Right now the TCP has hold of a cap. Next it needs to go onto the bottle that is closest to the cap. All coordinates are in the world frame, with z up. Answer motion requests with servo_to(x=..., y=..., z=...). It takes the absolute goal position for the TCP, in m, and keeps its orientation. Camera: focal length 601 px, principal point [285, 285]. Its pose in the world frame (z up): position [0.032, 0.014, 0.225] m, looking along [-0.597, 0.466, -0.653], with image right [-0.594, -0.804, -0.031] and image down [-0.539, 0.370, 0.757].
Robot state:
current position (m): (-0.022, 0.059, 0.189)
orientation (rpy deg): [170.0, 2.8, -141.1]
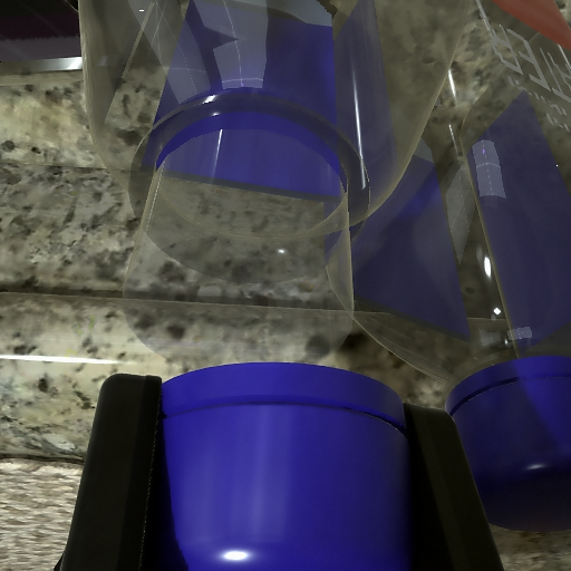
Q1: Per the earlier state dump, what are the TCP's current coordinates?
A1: (-0.022, 0.059, 0.189)
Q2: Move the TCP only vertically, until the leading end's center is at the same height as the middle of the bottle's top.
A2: servo_to(x=-0.022, y=0.059, z=0.184)
